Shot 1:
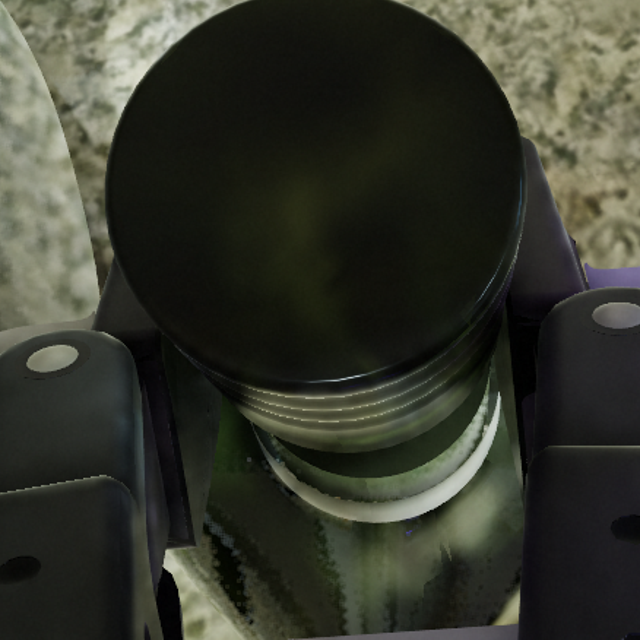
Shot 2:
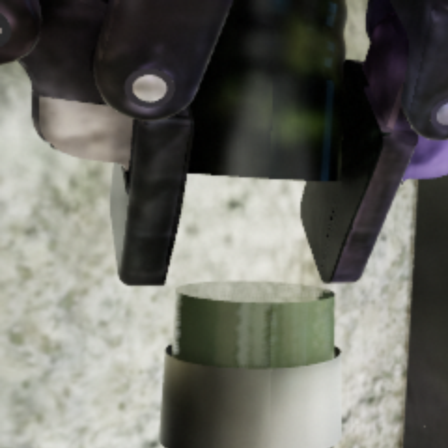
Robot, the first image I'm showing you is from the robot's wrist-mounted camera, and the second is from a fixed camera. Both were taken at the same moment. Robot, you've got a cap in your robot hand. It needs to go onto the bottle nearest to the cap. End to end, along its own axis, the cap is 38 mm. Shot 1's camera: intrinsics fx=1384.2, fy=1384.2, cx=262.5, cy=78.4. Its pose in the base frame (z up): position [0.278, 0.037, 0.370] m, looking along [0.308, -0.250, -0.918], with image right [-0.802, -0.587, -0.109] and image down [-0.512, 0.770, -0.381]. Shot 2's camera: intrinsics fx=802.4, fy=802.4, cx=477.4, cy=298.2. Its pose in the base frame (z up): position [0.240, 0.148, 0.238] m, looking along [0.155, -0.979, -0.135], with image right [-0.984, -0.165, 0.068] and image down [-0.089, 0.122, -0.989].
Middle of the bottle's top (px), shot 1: (365, 350)
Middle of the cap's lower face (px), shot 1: (344, 290)
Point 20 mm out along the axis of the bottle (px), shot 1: (356, 308)
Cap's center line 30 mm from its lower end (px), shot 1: (319, 205)
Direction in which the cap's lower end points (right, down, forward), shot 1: [0.12, 0.36, 0.93]
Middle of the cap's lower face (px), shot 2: (252, 175)
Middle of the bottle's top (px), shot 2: (257, 290)
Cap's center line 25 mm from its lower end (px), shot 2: (256, 26)
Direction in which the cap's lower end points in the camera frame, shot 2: [-0.07, 0.98, 0.16]
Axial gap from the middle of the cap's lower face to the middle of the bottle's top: 20 mm
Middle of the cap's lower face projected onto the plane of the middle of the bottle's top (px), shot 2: (249, 289)
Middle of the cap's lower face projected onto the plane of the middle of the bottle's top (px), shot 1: (354, 334)
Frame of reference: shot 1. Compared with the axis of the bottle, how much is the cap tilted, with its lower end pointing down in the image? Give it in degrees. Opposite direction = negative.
-1
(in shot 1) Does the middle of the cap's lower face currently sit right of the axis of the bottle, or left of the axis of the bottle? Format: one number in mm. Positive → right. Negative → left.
-1
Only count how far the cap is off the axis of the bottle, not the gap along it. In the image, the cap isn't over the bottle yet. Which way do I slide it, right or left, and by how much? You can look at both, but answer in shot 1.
Right, 1 mm
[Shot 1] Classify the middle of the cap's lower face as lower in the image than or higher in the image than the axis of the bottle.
Higher
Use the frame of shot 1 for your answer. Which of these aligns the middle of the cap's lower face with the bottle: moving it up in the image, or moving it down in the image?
Down
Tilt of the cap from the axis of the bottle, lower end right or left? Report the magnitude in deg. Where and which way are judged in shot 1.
Right, 1°
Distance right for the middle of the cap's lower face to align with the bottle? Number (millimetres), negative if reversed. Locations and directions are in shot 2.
1
